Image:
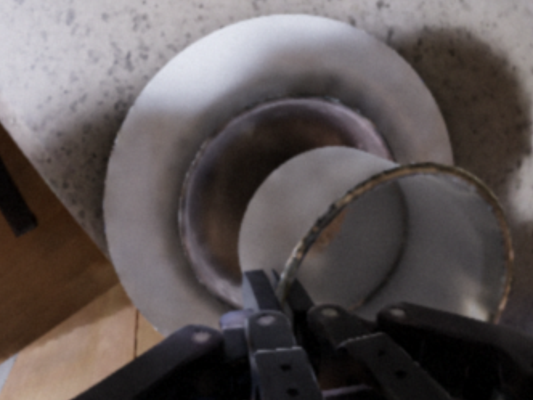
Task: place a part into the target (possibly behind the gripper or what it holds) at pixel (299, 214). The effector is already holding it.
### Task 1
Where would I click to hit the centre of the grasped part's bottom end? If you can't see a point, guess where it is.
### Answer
(327, 238)
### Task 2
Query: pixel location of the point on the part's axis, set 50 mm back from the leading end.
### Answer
(372, 276)
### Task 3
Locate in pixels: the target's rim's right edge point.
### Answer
(399, 210)
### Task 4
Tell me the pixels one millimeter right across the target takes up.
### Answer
1.7
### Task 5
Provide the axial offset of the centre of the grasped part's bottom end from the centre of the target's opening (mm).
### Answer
32 mm
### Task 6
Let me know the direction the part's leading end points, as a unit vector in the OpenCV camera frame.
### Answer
[-0.07, -0.18, 0.98]
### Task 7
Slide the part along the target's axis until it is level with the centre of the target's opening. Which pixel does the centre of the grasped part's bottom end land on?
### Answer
(307, 220)
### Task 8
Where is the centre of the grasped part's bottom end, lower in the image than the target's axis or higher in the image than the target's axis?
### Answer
lower
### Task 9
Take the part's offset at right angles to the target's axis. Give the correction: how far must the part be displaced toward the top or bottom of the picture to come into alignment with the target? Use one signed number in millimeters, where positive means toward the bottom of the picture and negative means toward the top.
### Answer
-4 mm
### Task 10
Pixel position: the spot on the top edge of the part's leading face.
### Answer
(334, 146)
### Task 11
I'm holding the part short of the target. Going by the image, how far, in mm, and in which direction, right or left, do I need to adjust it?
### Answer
5 mm, left
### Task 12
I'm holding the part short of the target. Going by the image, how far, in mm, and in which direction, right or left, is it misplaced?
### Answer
5 mm, right
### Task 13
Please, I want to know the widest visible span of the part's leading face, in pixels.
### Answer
182 px
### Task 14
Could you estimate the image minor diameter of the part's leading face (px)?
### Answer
157 px
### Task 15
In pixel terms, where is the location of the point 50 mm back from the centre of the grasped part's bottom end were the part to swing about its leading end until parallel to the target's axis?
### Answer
(371, 276)
